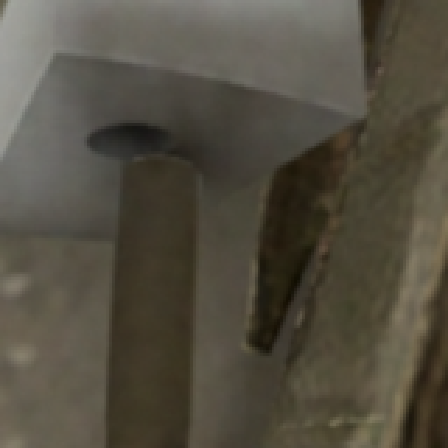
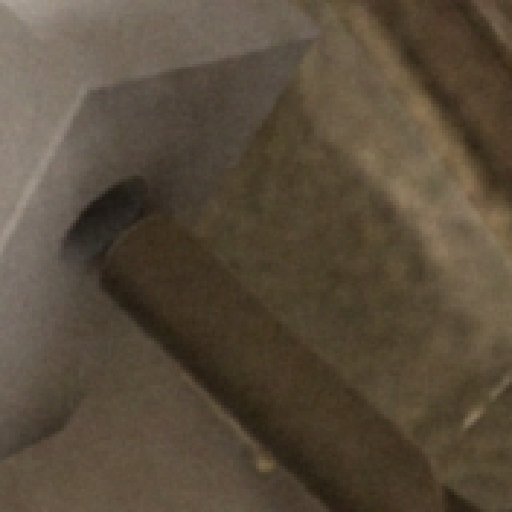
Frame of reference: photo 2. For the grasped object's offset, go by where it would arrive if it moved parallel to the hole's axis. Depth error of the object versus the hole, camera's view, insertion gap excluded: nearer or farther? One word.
farther
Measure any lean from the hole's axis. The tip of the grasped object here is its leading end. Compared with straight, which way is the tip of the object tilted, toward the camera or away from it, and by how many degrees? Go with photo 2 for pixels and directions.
Away from the camera, 7°
